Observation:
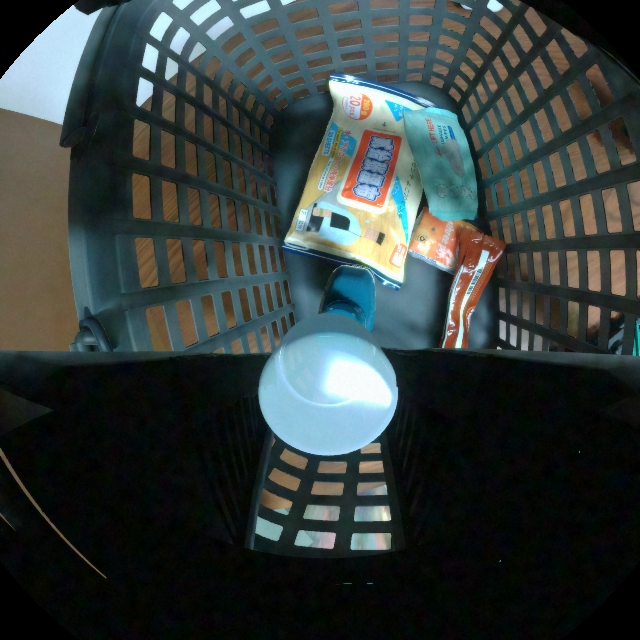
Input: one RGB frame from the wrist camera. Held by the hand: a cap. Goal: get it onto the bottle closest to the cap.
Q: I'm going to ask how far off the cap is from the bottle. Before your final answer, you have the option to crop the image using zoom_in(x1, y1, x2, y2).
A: zoom_in(240, 270, 410, 440)
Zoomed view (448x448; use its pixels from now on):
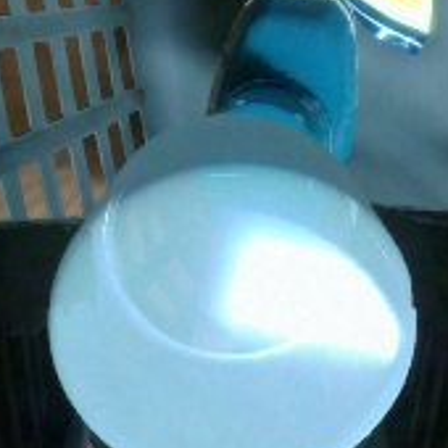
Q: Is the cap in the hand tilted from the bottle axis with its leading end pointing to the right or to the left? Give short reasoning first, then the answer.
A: Leading end at (233, 245)
20 mm back along its center line: (232, 315)
If it were straight, that would be at (198, 316)
The difference has a component of 33.0 px to the right
At about 10.29 px/mm, that's 33.0 / 10.29 = 3.2 mm
Its back end leans asin(3.2 / 20) = 9° that way, so its leading end points to the left
Answer: Left
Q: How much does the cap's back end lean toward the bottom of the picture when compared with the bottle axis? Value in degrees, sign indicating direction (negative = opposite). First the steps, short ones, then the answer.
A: Leading end at (233, 245)
20 mm back along its center line: (232, 315)
If it were straight, that would be at (198, 316)
The difference has a component of 2.2 px toward the top of the picture
At about 9.29 px/mm, that's 2.2 / 9.29 = 0.2 mm
Its back end leans asin(0.2 / 20) = 1° that way, so its leading end points toward the bottom of the picture
Answer: -1
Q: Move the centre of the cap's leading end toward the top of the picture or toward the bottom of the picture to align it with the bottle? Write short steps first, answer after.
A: Leading end at (233, 245), bottle at (256, 165)
Gap along the axis ≈ 61.5 mm
Pushed straight on, it lands at (283, 141)
Its miss has a component of 25.4 px toward the top of the picture
Scale that way ≈ 4.78 px/mm
Offset = 25.4 / 4.78 = 5.3 mm
Answer: Down
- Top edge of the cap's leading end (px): (234, 111)
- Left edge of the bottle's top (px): (194, 162)
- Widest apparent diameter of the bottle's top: 125 px
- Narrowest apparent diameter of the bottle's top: 119 px
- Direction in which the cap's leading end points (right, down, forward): [0.03, -0.19, 0.98]
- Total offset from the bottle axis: 7.6 mm
